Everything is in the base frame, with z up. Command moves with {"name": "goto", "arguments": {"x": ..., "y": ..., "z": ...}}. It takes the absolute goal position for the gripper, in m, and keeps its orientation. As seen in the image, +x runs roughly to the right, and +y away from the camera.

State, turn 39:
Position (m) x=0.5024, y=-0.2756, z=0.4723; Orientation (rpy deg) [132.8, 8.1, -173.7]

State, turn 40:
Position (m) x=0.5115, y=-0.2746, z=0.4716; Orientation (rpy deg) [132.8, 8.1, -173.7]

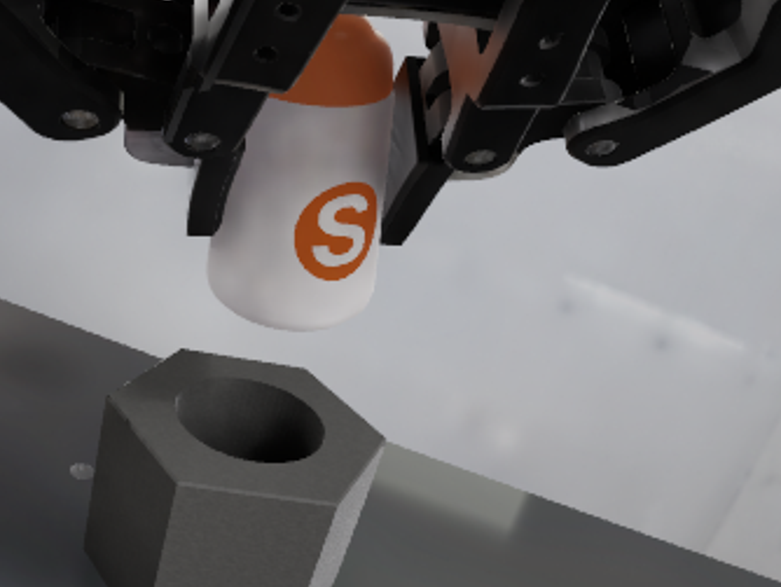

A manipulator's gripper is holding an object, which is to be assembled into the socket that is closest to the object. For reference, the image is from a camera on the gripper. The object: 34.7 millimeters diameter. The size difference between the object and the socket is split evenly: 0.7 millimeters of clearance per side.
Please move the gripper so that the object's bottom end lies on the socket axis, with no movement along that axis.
{"name": "goto", "arguments": {"x": 0.5116, "y": -0.2661, "z": 0.4716}}
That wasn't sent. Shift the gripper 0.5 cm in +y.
{"name": "goto", "arguments": {"x": 0.5115, "y": -0.2696, "z": 0.4716}}
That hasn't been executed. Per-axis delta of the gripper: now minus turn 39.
x=0.0091, y=0.0010, z=-0.0007
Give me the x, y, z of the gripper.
x=0.5115, y=-0.2746, z=0.4716
